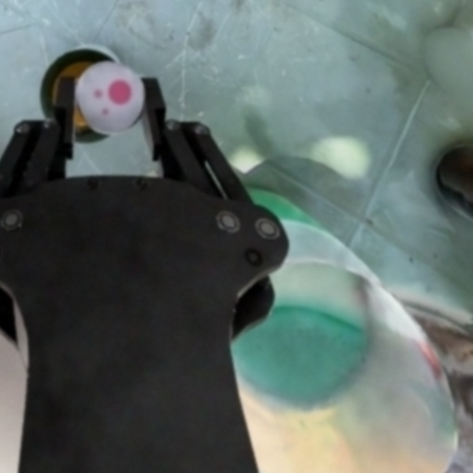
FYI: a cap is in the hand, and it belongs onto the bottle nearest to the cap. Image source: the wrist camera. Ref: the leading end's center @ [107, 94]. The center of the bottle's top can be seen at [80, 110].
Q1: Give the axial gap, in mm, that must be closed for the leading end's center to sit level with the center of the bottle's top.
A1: Can't tell exactly when looking along the axis: about 0 to 17 mm. A look from the side would settle it.
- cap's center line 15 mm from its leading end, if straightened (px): [107, 101]
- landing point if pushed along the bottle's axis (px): [107, 93]

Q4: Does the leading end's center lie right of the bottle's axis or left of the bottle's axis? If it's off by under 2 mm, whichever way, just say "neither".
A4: right

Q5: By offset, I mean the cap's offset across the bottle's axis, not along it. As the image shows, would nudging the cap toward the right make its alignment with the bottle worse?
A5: Yes

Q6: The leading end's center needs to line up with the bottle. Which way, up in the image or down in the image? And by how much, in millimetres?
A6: down, 7.5 mm

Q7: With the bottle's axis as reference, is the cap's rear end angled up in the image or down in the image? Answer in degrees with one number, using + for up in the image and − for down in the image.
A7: 6

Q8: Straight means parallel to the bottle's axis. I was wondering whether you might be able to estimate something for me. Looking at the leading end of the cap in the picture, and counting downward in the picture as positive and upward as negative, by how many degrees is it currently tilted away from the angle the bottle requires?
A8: +6°

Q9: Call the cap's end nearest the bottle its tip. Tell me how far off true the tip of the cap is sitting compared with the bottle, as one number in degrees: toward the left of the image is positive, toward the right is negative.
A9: 4°
